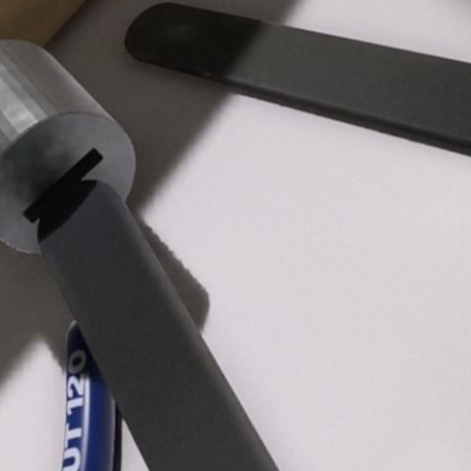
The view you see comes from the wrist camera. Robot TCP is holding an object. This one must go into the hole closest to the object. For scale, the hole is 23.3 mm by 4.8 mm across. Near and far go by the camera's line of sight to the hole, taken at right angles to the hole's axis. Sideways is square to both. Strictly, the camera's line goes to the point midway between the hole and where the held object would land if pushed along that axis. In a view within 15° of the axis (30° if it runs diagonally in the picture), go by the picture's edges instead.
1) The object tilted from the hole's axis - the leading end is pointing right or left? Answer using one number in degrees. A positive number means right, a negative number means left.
9

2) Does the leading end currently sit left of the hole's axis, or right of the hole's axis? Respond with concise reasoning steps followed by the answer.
Leading end at (64, 191), hole at (63, 185)
Gap along the axis ≈ 1.3 mm
Pushed straight in, it lands at (62, 188)
Its miss has a component of 2.7 px left
Scale that way ≈ 4.25 px/mm
Offset = 2.7 / 4.25 = 0.6 mm
=> Left

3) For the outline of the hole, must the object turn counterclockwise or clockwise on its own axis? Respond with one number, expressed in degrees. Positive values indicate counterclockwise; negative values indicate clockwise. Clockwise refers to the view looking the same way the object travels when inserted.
1

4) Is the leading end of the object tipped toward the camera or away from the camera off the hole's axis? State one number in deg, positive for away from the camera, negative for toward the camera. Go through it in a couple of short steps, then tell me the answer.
If it were straight, the object would be seen about 41° from end-on
It's seen about 51° from end-on
Its back end leans 51 - 41 = 10° away from the camera, so its leading end points toward the camera
=> -10

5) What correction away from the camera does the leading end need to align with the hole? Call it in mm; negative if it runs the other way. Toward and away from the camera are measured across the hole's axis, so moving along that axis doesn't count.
-0.6

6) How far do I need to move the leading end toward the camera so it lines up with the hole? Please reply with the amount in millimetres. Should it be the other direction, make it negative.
0.6

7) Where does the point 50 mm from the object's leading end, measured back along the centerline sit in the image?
(152, 358)

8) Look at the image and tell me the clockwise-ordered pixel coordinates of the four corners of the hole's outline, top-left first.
(20, 213), (94, 146), (104, 158), (32, 224)

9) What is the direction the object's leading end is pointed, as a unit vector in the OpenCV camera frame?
[-0.41, -0.66, 0.63]

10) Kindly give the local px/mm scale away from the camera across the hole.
3.2

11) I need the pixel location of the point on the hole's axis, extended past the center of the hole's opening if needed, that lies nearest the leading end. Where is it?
(65, 188)

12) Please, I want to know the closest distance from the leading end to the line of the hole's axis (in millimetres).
0.9 mm
